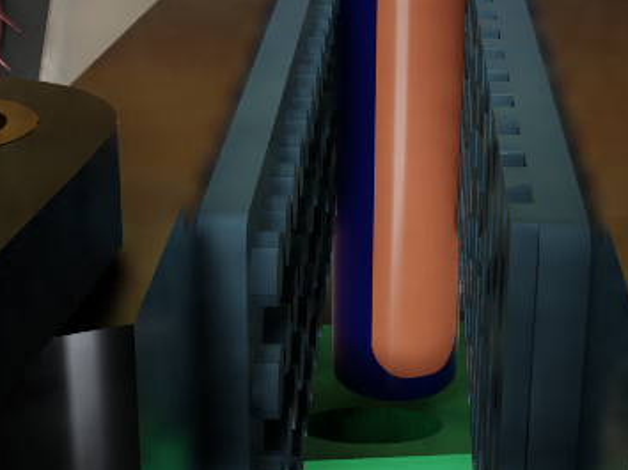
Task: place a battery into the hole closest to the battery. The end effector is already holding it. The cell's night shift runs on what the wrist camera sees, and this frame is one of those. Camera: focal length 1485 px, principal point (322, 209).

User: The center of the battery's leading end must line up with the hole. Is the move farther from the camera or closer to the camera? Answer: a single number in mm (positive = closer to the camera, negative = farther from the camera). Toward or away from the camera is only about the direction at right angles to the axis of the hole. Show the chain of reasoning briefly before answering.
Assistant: Leading end at (394, 374), hole at (370, 424)
Gap along the axis ≈ 2.5 mm
Pushed straight in, it lands at (394, 404)
Its miss has a component of 20.4 px farther from the camera
Scale that way ≈ 3.11 px/mm
Offset = 20.4 / 3.11 = 6.6 mm
Answer: 6.6
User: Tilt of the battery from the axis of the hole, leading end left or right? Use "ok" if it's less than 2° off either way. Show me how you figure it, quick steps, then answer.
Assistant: Leading end at (394, 374)
20 mm back along its center line: (399, 144)
If it were straight, that would be at (394, 131)
The difference has a component of 3.7 px right
At about 12.69 px/mm, that's 3.7 / 12.69 = 0.3 mm
Its rear end leans asin(0.3 / 20) = 1° that way, so its leading end points left
Answer: ok
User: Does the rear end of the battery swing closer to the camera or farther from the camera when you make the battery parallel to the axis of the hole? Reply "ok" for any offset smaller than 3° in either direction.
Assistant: farther
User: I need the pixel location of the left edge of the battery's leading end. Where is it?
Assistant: (331, 373)
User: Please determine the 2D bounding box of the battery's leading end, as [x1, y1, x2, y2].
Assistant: [331, 346, 456, 405]
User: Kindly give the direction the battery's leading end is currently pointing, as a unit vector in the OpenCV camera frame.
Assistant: [0.00, 0.93, 0.37]
